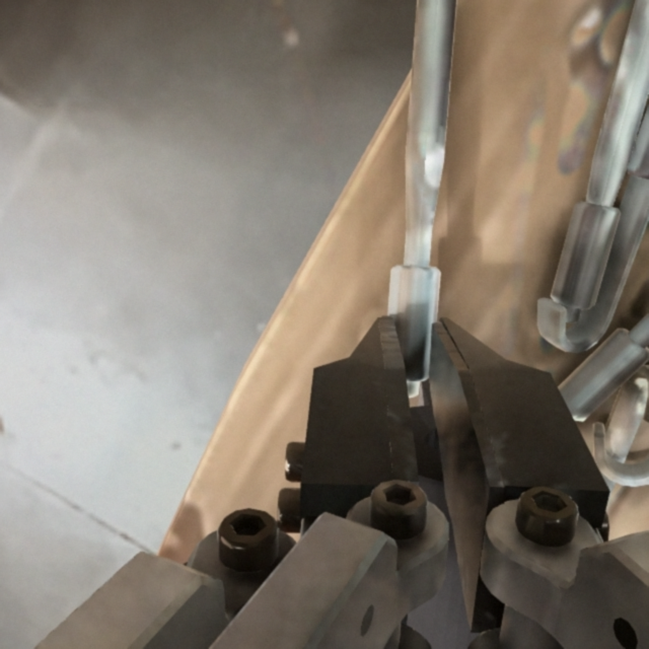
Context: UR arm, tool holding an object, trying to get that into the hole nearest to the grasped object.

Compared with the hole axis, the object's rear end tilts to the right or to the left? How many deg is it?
1° left
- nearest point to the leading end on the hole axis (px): [459, 411]
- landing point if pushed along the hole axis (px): [403, 425]
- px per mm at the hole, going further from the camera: 2.5

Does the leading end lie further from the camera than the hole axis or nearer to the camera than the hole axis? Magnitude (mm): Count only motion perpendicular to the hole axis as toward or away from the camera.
3.7 mm further

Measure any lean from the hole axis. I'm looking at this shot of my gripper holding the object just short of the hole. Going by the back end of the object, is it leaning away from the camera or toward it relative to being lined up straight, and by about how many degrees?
Away from the camera, 9°

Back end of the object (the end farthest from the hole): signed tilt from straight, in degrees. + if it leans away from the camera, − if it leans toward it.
9°
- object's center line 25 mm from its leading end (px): [417, 257]
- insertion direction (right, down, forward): [-0.06, 0.95, 0.31]
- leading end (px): [406, 395]
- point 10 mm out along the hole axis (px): [462, 388]
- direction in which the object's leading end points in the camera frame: [-0.06, 0.99, 0.15]
